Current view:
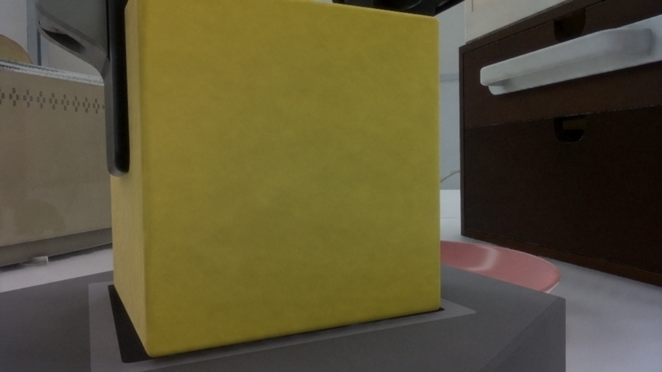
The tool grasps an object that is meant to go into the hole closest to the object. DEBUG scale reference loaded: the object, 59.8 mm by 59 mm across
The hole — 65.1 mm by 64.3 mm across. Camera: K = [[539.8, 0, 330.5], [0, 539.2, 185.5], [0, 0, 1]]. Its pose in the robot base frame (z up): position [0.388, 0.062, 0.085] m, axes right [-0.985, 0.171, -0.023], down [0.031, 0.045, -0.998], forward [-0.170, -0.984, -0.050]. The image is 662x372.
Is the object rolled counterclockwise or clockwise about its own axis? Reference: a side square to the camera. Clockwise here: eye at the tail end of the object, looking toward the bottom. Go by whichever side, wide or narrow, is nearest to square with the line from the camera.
Counterclockwise
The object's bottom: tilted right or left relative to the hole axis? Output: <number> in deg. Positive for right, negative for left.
-1
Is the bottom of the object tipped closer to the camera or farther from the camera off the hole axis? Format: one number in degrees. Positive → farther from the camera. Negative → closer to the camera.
0
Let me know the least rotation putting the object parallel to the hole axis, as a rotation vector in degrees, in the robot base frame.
[0, 1, 0]
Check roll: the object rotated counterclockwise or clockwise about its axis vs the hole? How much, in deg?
2 degrees counterclockwise
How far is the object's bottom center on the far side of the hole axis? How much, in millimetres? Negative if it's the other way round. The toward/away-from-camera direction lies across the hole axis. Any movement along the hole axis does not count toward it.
-4
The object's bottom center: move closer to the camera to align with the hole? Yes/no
No
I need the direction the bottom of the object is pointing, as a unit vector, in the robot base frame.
[0.01, 0.01, -1.00]
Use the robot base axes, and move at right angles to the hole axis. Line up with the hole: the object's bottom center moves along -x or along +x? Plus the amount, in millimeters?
1 mm +x
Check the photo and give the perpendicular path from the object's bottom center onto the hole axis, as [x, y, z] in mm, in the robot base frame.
[0.9, -4.4, 0.0]
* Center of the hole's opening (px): (257, 296)
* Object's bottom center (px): (261, 298)
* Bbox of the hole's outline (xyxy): [107, 261, 447, 364]
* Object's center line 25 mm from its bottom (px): (259, 192)
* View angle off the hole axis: 76 degrees
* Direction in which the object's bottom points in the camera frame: [0.01, 1.00, 0.04]
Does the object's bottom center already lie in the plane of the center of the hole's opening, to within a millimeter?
Yes
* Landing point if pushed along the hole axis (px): (261, 300)
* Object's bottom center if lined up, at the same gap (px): (256, 293)
